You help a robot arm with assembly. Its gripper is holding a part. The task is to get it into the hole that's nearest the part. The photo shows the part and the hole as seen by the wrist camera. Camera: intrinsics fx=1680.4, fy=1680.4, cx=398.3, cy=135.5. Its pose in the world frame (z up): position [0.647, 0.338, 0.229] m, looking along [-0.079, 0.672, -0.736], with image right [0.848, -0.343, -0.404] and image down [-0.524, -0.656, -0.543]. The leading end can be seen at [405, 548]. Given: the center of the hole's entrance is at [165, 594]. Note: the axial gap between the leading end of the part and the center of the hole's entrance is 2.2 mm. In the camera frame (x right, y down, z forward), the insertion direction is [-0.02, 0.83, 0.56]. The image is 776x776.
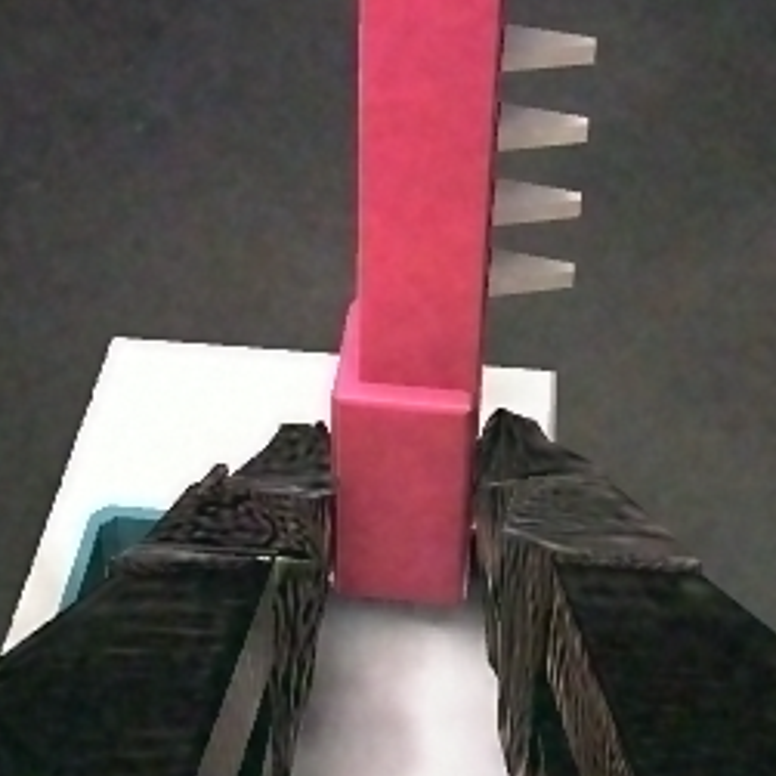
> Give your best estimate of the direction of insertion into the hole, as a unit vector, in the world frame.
[-0.50, -0.17, -0.85]
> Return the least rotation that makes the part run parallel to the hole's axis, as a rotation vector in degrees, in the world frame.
[1, 0, 0]
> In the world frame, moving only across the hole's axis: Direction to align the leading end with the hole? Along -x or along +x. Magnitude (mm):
-x, 19.1 mm
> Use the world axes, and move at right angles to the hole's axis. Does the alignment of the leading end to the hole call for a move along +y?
yes
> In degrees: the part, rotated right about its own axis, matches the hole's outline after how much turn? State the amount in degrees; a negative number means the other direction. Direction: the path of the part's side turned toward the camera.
+1
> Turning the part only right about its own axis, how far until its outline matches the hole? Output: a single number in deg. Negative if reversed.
+1
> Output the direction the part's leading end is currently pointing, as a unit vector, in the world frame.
[-0.50, -0.18, -0.85]
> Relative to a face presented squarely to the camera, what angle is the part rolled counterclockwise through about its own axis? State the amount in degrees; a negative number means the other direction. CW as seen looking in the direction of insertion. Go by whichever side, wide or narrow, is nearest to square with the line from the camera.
-5
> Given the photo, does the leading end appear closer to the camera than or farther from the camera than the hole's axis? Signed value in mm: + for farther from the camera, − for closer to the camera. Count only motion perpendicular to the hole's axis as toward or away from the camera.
+2.3
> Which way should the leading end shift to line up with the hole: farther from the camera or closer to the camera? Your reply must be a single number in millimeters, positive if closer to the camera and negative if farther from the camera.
+2.3
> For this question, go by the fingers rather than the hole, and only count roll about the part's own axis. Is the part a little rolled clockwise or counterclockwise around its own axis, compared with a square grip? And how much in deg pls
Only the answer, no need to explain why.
clockwise, 5°
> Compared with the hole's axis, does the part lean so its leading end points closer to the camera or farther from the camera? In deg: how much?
closer, 1°
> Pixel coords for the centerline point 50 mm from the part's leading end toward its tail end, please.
[419, 82]
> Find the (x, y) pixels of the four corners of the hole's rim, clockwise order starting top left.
[102, 515], [266, 529], [234, 683], [54, 666]
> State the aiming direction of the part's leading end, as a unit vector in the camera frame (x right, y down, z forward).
[-0.02, 0.84, 0.54]
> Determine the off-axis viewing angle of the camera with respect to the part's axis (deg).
44°
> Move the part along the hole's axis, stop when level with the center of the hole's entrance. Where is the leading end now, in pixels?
[404, 565]
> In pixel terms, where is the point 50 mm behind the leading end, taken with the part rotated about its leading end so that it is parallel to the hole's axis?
[420, 88]
